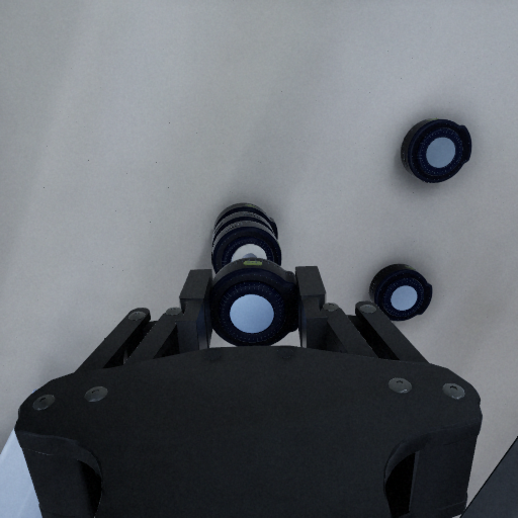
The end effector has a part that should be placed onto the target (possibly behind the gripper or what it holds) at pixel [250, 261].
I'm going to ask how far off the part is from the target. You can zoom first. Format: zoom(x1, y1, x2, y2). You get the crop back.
zoom(190, 230, 350, 390)
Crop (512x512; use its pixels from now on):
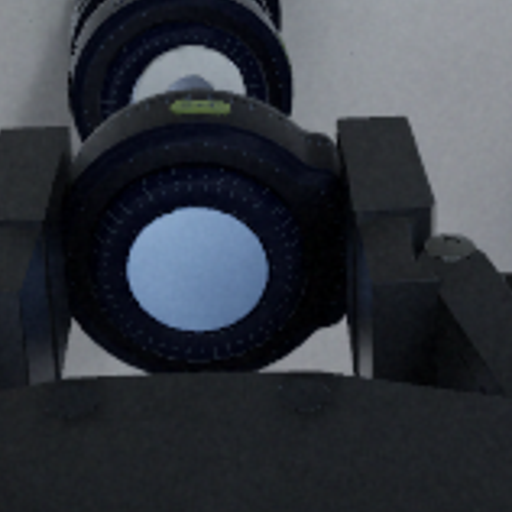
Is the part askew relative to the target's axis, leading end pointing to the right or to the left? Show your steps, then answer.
Leading end at (208, 213)
10 mm back along its center line: (207, 259)
If it were straight, that would be at (217, 254)
The difference has a component of 11.0 px to the left
At about 10.06 px/mm, that's 11.0 / 10.06 = 1.1 mm
Its back end leans asin(1.1 / 10) = 6° that way, so its leading end points to the right
Answer: right
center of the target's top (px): (191, 101)
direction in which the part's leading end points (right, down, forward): [0.01, -0.39, 0.92]
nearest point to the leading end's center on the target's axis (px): (216, 214)
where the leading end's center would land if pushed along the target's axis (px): (185, 100)
